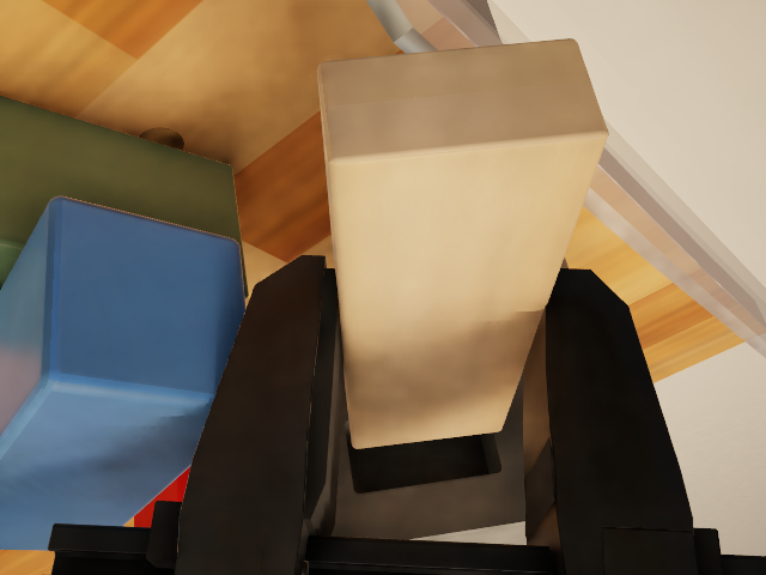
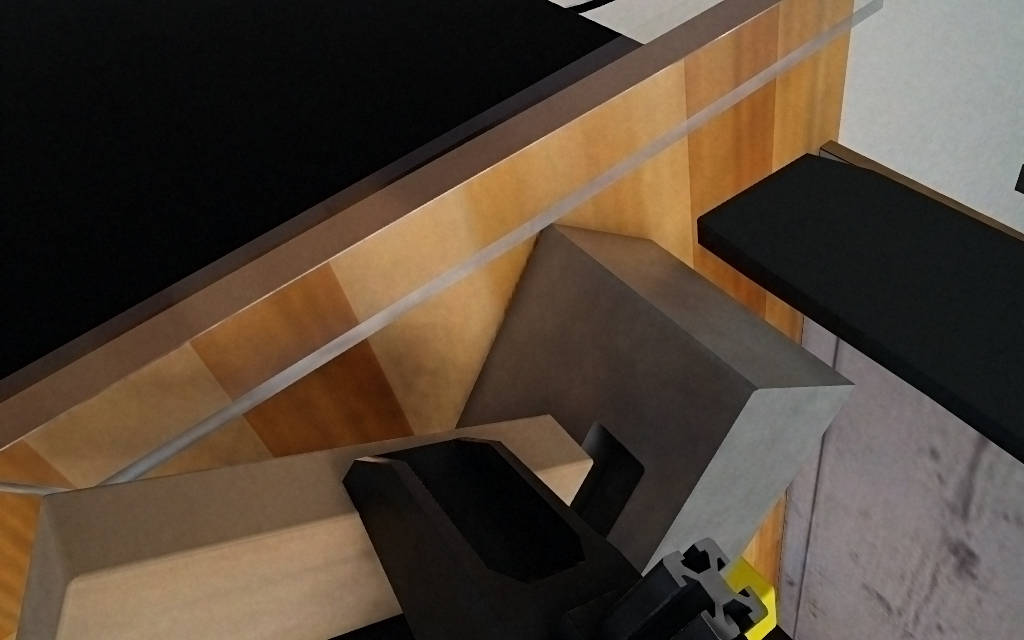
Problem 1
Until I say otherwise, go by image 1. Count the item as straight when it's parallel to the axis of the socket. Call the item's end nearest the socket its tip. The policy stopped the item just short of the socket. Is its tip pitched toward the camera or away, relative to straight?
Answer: Its tip is pitched away from the camera.

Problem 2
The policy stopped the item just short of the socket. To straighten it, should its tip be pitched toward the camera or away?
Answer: Its tip should be pitched toward the camera.

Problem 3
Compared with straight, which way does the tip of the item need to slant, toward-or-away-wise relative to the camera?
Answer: Toward the camera

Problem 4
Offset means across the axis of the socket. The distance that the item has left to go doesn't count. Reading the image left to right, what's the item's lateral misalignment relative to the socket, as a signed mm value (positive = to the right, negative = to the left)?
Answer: -1 mm

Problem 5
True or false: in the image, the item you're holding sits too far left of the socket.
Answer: True

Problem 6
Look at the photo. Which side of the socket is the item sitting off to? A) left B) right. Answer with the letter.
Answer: A

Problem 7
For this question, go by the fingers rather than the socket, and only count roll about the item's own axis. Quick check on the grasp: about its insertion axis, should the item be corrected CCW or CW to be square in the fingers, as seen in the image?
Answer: CW

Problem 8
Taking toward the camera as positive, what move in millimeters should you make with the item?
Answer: 4 mm

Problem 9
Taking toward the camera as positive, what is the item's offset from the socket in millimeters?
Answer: -4 mm

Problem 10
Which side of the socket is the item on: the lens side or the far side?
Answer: the far side

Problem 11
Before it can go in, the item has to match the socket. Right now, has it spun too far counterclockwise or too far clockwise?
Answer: clockwise

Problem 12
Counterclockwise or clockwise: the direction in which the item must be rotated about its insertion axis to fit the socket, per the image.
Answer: counterclockwise

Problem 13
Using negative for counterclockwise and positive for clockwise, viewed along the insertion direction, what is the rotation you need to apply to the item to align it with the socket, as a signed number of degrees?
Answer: -2°
